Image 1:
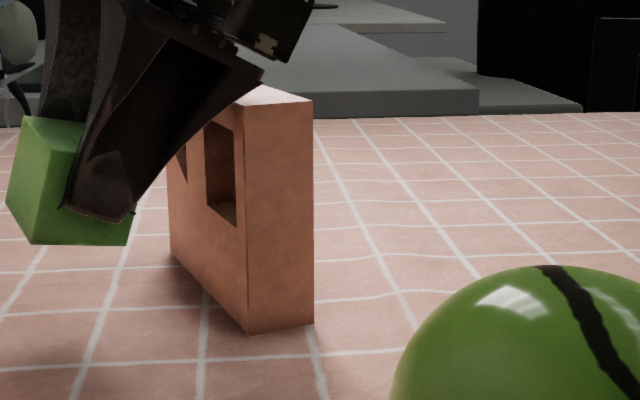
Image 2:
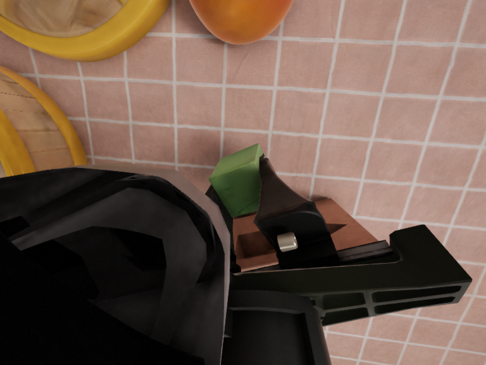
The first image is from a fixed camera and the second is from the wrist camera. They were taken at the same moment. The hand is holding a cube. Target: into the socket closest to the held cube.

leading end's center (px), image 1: (120, 184)
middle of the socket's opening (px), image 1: (219, 170)
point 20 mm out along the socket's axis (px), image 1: (167, 176)
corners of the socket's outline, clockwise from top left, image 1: (202, 116), (233, 131), (236, 228), (206, 205)
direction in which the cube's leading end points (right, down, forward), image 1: [0.79, 0.08, 0.61]
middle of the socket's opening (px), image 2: (256, 242)
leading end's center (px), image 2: (254, 198)
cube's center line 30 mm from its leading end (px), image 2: (237, 165)
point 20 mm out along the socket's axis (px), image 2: (250, 220)
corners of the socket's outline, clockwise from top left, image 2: (237, 235), (276, 227), (281, 251), (232, 260)
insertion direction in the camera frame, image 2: [0.26, 0.94, 0.22]
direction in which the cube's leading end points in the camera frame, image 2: [0.44, 0.80, 0.41]
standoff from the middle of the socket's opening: 35.6 mm
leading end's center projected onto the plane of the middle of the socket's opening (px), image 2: (265, 238)
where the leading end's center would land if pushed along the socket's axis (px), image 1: (213, 174)
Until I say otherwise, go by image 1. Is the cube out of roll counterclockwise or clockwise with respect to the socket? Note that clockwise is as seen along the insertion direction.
clockwise
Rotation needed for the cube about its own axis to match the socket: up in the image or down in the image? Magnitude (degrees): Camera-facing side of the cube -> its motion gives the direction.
up, 10.7 degrees
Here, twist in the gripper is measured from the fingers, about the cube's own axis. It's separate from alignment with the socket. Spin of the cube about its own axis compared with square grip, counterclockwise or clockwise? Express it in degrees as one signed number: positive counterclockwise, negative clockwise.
-3.6
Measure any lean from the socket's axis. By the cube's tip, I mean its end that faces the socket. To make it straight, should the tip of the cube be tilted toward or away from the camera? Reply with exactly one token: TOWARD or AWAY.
TOWARD
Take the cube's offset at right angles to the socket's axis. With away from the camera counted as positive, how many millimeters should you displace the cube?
-8.0 mm
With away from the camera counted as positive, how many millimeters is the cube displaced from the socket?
8.0 mm
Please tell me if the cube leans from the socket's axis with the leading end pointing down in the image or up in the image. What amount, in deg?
down, 10.8 degrees
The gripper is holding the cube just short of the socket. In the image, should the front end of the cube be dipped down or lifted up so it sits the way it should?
up
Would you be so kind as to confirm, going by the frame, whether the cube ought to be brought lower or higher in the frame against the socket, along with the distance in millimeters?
Higher, 1.3 mm
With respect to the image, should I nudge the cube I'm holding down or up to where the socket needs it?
up
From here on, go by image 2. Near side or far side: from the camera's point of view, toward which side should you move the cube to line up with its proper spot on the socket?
Near side
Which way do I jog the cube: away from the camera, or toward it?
toward
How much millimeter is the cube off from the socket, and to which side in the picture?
7.8 mm to the right
